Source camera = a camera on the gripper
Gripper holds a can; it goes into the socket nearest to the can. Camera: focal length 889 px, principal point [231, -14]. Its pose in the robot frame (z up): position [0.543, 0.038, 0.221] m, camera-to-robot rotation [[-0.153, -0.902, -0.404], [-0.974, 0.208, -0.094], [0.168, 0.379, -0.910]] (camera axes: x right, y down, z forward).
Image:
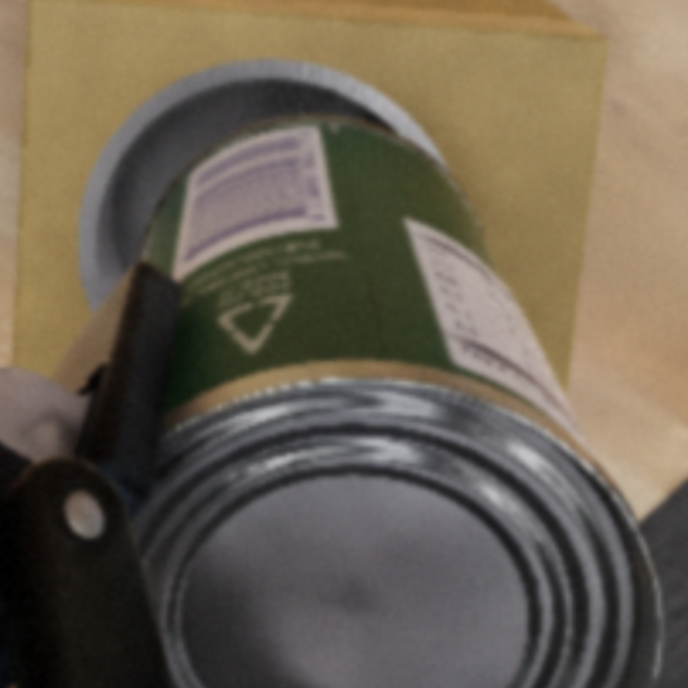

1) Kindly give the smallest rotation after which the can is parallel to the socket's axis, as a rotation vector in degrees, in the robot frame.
[-1, 6, -1]

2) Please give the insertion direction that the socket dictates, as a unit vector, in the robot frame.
[-0.31, -0.17, -0.94]

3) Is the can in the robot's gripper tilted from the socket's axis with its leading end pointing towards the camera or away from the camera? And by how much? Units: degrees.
6° towards

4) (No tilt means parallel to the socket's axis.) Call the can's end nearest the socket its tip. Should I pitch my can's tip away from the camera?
Yes.

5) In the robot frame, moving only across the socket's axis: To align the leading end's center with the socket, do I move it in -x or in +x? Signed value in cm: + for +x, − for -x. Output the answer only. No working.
0.40

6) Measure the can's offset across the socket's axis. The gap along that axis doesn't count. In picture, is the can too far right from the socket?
Yes

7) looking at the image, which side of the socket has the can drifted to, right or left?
right

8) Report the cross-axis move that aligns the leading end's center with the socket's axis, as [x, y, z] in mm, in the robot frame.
[4.0, 7.5, -2.7]

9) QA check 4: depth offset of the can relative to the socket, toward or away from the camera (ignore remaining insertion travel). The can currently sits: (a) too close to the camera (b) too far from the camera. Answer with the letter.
b

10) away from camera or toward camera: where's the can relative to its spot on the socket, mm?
away from camera, 3.2 mm

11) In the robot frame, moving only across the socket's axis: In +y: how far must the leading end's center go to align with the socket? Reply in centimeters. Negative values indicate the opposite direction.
0.75
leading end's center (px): [312, 276]
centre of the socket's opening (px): [269, 250]
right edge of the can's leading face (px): [486, 273]
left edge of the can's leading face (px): [140, 278]
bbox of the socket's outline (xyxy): [95, 78, 446, 414]
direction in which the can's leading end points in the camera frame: [0.03, -0.22, 0.98]
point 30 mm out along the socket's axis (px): [266, 324]
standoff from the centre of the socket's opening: 0.46 cm
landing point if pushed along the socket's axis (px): [311, 266]
